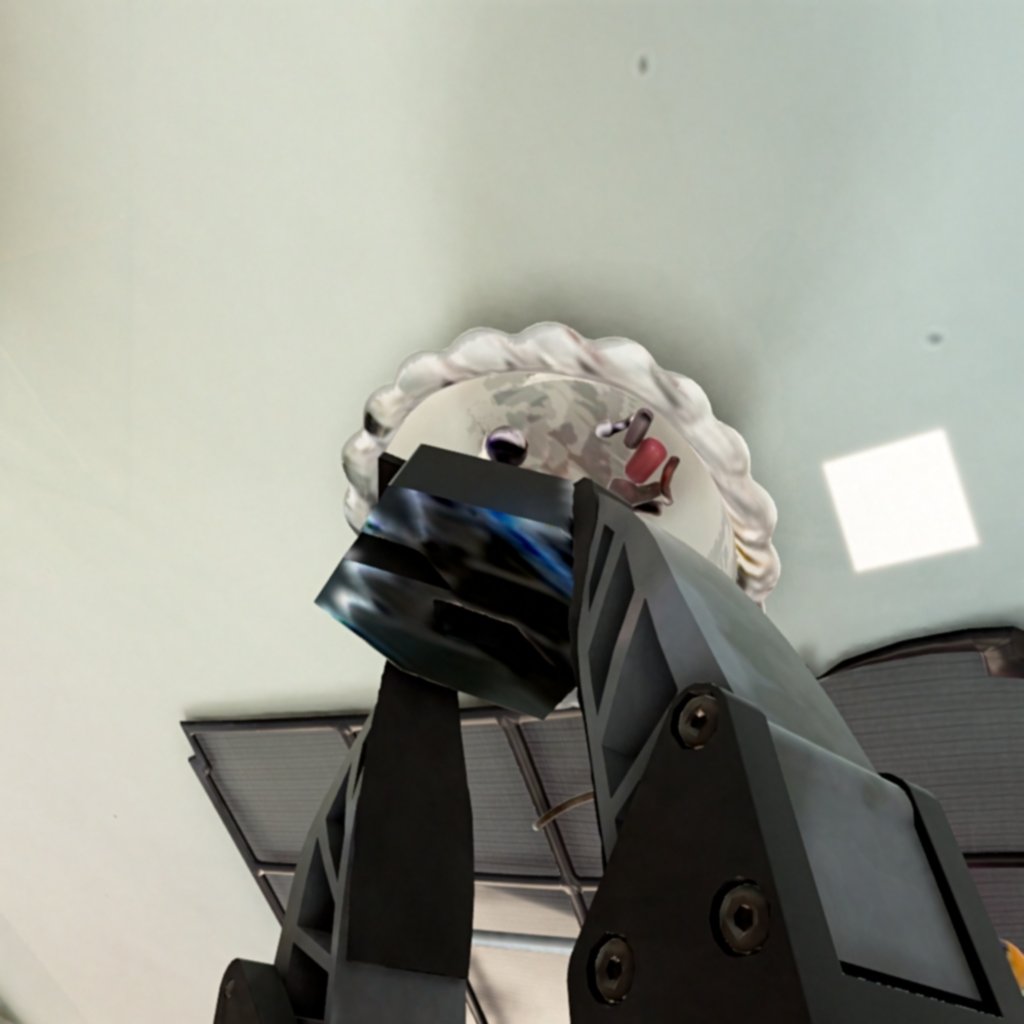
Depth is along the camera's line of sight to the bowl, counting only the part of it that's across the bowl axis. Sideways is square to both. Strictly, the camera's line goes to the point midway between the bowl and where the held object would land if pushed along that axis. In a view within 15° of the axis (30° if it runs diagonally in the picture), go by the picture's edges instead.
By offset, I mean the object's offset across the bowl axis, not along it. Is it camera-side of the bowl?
Yes.
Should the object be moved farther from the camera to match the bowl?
Yes
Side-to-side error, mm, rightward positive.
-7.9 mm
